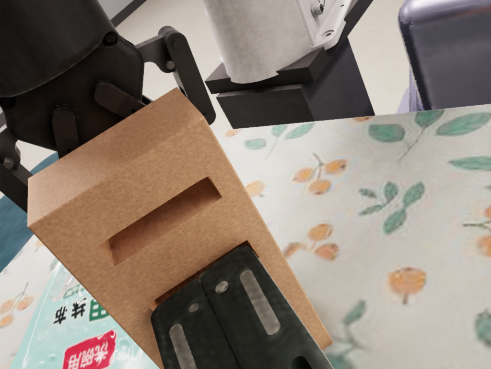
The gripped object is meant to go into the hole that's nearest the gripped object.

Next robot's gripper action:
Tilt the gripped object's back end 2 degrees further from the camera, pivoting on its leading end. Turn it 4 degrees clockwise, as seen from its back end. Move the gripped object 1.1 mm to the right and 2.4 mm further from the camera. Then guide it straight in.
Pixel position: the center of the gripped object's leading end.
(204, 284)
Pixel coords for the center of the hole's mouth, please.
(204, 280)
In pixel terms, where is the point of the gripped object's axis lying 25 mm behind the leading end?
(218, 314)
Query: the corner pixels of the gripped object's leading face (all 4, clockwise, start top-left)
(153, 309), (241, 244), (254, 261), (168, 324)
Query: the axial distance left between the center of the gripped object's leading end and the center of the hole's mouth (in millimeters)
6.0 mm
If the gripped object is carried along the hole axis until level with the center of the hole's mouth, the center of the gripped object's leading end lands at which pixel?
(201, 278)
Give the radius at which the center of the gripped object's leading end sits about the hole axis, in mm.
2.6 mm
